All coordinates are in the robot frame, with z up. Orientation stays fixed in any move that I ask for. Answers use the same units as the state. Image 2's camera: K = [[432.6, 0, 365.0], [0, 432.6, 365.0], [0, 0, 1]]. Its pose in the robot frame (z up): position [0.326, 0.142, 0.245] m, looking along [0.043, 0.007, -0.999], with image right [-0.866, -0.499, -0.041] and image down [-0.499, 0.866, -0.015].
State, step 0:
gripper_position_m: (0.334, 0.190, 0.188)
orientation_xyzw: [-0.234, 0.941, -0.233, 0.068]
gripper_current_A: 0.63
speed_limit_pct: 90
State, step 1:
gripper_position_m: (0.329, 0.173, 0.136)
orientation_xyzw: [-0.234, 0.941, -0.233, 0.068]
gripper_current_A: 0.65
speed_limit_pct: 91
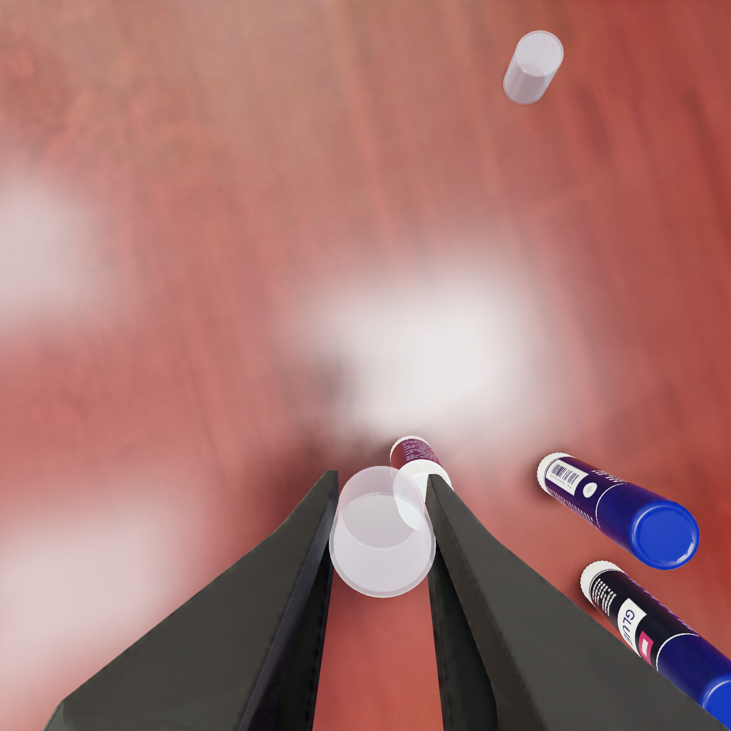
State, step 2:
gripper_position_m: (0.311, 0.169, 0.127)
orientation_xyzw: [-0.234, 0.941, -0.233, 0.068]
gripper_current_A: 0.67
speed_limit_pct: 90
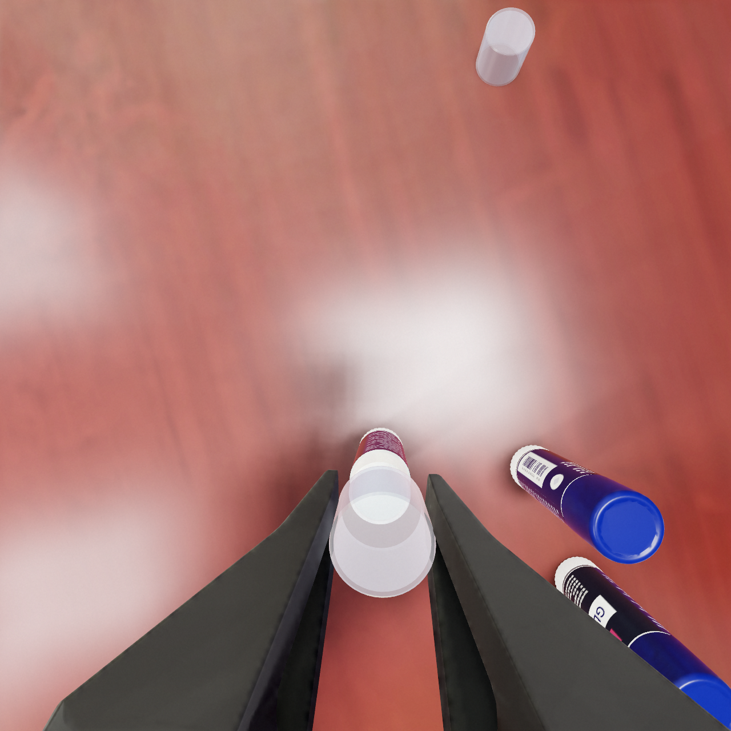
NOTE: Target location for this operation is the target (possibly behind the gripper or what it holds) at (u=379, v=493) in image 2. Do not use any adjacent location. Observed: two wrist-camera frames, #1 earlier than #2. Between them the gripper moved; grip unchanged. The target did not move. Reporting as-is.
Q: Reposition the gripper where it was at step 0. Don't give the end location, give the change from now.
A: (0.023, 0.021, 0.061)

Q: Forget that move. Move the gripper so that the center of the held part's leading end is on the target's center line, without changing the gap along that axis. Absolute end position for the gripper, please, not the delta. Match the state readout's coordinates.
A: (0.310, 0.173, 0.127)
